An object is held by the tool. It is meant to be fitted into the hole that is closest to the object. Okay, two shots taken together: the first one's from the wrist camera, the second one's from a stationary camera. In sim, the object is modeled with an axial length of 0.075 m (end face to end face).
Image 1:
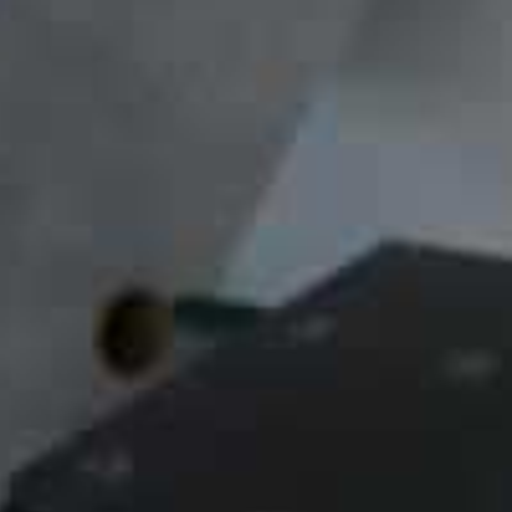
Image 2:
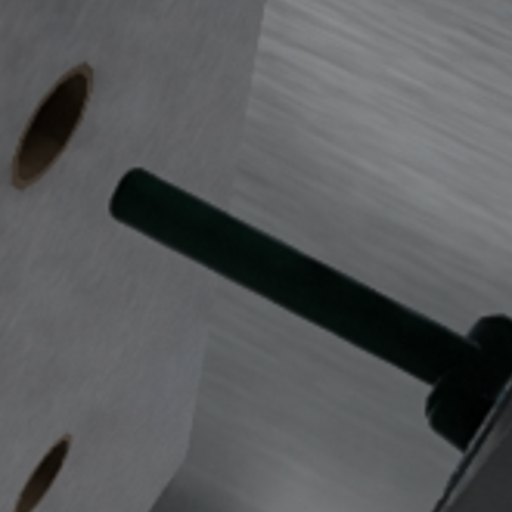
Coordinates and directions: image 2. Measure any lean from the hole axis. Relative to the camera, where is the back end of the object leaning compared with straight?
Away from the camera
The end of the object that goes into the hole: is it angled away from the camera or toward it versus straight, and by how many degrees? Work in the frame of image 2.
Toward the camera, 4°
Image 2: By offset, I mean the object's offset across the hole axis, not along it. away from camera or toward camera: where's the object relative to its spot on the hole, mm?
away from camera, 3.5 mm
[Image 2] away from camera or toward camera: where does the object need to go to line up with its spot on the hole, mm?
toward camera, 3.5 mm
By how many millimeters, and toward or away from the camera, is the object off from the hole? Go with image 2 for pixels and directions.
3.5 mm away from the camera.
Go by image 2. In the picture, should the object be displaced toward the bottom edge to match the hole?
No
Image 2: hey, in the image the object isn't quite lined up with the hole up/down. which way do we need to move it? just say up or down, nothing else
up
